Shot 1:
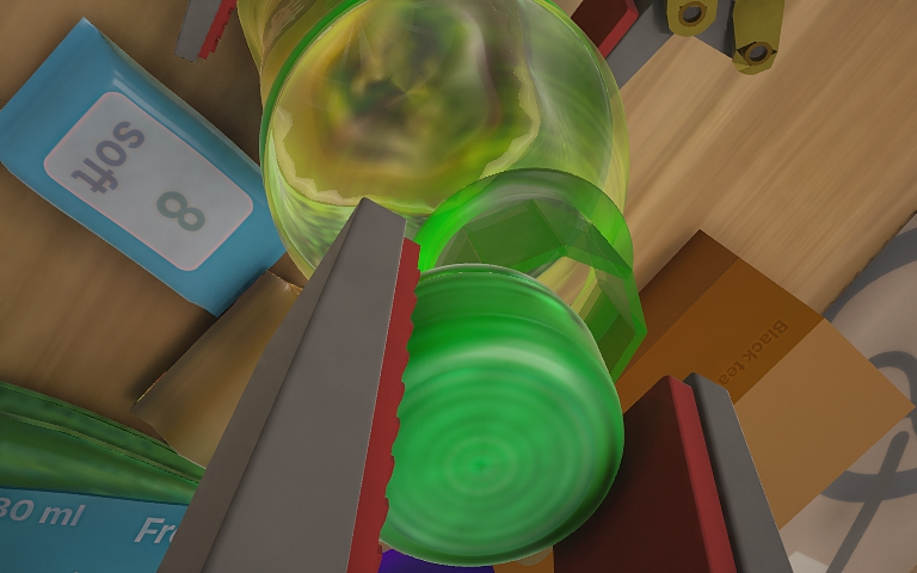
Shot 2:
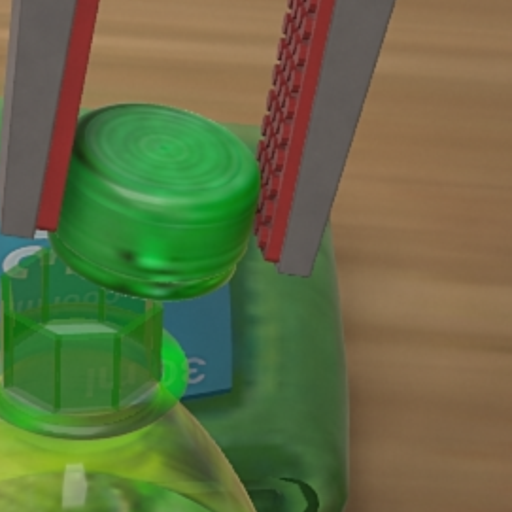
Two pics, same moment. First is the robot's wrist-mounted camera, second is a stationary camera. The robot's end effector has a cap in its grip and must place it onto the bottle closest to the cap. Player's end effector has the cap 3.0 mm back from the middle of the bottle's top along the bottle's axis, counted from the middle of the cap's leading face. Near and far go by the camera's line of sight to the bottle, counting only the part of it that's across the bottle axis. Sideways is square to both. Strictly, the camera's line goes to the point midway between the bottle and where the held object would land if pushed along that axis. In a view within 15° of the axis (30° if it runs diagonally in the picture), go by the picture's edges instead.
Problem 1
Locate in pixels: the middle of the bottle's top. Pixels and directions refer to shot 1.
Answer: [552, 337]

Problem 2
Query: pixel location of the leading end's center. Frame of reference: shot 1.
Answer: [466, 372]

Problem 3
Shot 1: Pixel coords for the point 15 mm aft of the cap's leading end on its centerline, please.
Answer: [478, 452]

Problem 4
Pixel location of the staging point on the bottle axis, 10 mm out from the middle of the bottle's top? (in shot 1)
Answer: [580, 385]

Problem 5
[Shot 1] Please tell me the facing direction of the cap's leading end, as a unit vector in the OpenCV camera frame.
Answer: [-0.07, -0.44, 0.89]

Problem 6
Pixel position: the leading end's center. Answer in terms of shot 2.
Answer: [141, 247]

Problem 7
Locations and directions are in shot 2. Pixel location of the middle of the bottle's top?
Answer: [81, 291]

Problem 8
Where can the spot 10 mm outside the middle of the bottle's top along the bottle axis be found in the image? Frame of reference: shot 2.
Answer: [82, 234]

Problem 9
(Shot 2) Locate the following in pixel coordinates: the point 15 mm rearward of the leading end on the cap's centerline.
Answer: [161, 160]

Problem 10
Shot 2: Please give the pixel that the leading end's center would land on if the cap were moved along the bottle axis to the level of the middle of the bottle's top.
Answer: [140, 264]

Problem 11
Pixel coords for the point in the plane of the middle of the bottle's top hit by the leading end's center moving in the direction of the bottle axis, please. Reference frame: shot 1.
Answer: [460, 358]

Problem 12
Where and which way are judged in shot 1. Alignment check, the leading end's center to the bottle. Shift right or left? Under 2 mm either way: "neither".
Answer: Right

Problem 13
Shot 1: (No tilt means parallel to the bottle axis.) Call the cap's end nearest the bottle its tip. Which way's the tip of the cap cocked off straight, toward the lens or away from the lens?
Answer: Away

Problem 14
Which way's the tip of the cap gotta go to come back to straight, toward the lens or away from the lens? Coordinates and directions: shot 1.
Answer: Toward

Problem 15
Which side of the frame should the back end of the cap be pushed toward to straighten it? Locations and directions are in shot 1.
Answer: Right

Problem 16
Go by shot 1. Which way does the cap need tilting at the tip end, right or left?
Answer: Left

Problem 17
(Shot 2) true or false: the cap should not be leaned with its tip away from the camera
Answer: false

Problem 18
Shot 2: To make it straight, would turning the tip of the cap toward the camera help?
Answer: No
